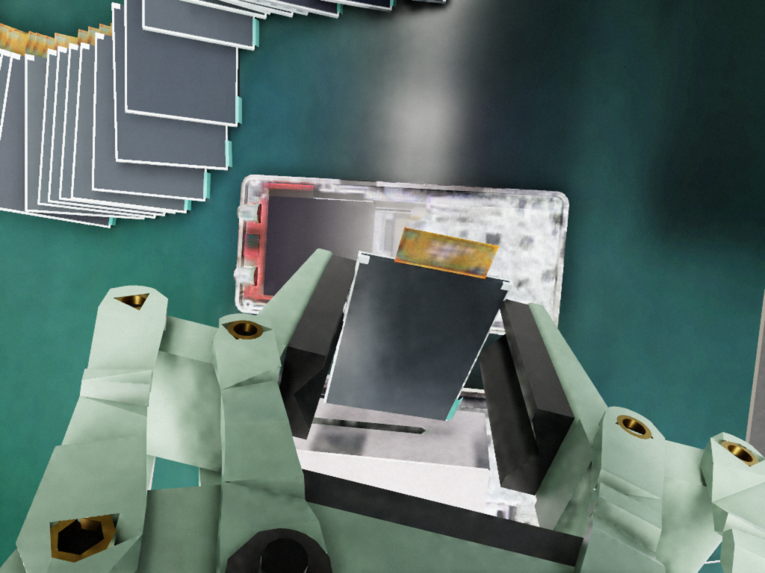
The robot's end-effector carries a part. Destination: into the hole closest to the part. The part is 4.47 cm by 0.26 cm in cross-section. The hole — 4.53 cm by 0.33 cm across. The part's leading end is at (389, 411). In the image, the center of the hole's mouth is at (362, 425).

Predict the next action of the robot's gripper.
Tilt the part's tail end 11 degrees left and 9 degrees away from the camera, pivoting on its leading end. Roll it 7 degrees clockwise, as seen from its tail end. Shift the part 9.2 mm left and 4.5 mm away from the camera. Then guide it straight in.
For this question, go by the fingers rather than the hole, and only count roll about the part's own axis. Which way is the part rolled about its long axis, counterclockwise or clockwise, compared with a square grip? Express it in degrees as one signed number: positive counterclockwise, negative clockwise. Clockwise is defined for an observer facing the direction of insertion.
7
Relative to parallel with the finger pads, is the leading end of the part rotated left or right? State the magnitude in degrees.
0 degrees
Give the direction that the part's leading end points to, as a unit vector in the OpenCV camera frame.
[-0.21, 0.78, 0.60]
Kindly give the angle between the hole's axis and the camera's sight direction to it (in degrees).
46 degrees
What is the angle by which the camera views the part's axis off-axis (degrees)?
40 degrees
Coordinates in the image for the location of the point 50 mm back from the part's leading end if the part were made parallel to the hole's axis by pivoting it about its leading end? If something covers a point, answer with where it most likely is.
(392, 281)
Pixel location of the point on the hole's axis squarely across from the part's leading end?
(362, 402)
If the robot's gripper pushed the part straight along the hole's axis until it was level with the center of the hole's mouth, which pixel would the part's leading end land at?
(388, 434)
